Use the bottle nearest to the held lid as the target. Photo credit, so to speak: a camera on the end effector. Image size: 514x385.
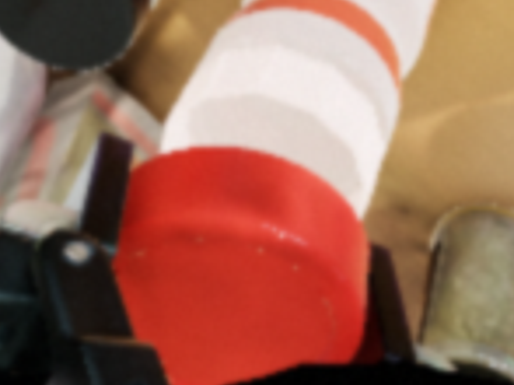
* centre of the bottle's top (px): (262, 176)
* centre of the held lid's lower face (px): (232, 248)
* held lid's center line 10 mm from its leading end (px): (225, 285)
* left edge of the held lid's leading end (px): (100, 209)
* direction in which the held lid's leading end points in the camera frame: [0.08, -0.60, 0.80]
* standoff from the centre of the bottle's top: 22.3 mm
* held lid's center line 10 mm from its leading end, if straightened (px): (217, 285)
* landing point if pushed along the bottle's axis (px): (263, 175)

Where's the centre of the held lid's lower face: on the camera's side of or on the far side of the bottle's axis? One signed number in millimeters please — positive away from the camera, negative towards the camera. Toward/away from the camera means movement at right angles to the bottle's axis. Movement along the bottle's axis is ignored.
-0.3

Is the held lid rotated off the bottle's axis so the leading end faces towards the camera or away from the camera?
away

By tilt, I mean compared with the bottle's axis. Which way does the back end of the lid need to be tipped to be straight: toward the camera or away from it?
The back end needs to be tipped away from the camera.
